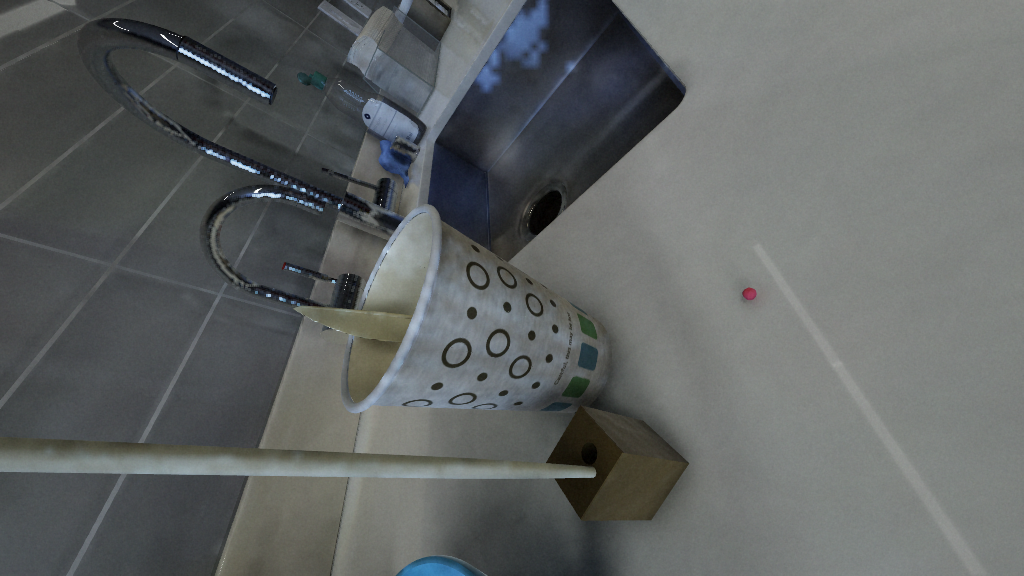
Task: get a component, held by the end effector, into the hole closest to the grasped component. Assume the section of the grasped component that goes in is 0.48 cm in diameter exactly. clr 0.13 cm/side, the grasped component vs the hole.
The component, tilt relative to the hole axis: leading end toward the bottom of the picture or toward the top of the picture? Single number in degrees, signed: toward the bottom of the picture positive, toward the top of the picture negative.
-3
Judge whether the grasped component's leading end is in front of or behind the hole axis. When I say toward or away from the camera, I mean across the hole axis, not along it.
in front
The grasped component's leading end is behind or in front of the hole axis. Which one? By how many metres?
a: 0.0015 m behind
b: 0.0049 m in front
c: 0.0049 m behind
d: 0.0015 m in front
b
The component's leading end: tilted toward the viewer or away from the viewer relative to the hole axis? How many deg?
5° toward
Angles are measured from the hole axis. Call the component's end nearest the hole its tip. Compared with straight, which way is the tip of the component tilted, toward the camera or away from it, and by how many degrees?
Toward the camera, 5°
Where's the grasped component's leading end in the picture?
(593, 472)
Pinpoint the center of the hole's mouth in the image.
(589, 453)
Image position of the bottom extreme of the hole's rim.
(588, 464)
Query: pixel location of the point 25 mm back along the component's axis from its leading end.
(533, 470)
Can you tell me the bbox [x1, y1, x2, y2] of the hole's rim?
[581, 442, 597, 464]
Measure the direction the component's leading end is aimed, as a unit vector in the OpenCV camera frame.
[0.84, 0.27, 0.47]
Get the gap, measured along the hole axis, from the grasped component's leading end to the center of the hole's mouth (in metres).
0.0033
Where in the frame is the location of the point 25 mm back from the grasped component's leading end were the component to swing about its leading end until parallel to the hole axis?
(539, 466)
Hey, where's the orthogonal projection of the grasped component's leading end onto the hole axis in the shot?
(583, 452)
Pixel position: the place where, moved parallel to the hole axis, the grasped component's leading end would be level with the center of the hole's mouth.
(599, 472)
